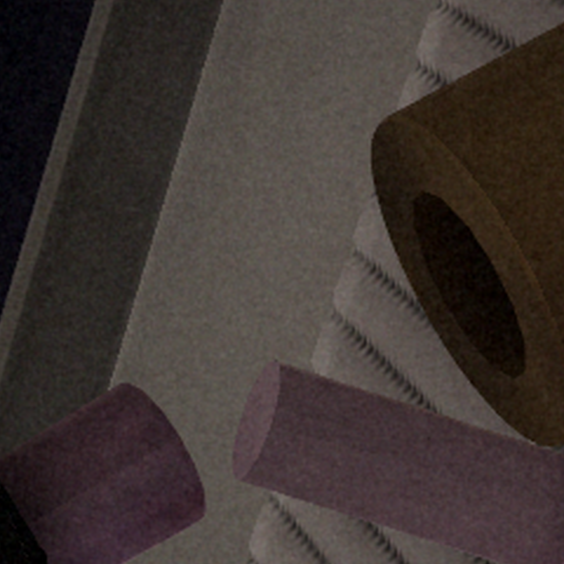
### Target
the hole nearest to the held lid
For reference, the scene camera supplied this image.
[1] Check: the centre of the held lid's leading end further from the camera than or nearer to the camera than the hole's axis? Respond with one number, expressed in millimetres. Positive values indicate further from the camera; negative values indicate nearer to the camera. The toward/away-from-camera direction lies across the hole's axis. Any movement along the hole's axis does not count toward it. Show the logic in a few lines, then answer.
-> Leading end at x=167, y=448, hole at x=468, y=284
Gap along the axis ≈ 33.7 mm
Pushed straight in, it lands at x=457, y=289
Its miss has a component of 12.3 px further from the camera
Scale that way ≈ 2.96 px/mm
Offset = 12.3 / 2.96 = 4.2 mm
Answer: 4.2
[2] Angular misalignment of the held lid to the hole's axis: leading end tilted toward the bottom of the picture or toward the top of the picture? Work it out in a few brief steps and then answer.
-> Leading end at x=167, y=448
10 mm back along its center line: x=80, y=499
If it were straight, that would be at x=78, y=496
The difference has a component of 2.8 px toward the bottom of the picture
At about 10.33 px/mm, that's 2.8 / 10.33 = 0.3 mm
Its rear end leans asin(0.3 / 10) = 2° that way, so its leading end points toward the top of the picture
Answer: Up
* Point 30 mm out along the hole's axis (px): x=209, y=426
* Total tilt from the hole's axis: 2°
